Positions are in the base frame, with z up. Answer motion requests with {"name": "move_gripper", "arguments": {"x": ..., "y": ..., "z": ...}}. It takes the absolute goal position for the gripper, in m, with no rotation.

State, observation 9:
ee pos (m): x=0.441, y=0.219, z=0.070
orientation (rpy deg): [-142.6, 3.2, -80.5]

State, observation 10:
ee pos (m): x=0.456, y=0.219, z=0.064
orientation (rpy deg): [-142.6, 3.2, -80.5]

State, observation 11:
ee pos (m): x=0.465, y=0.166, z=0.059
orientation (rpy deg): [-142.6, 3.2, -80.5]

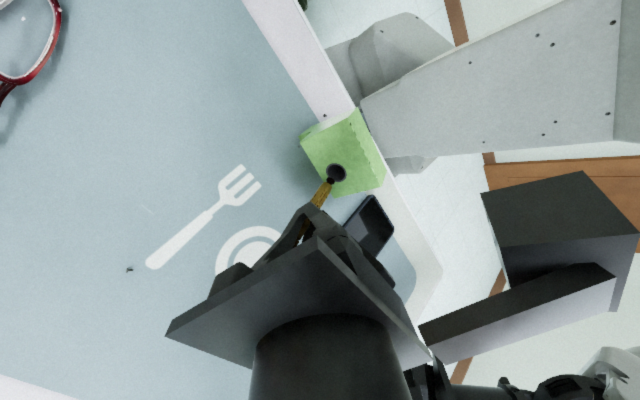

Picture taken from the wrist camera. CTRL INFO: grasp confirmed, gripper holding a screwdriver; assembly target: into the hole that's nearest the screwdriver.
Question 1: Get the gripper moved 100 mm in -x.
{"name": "move_gripper", "arguments": {"x": 0.365, "y": 0.166, "z": 0.059}}
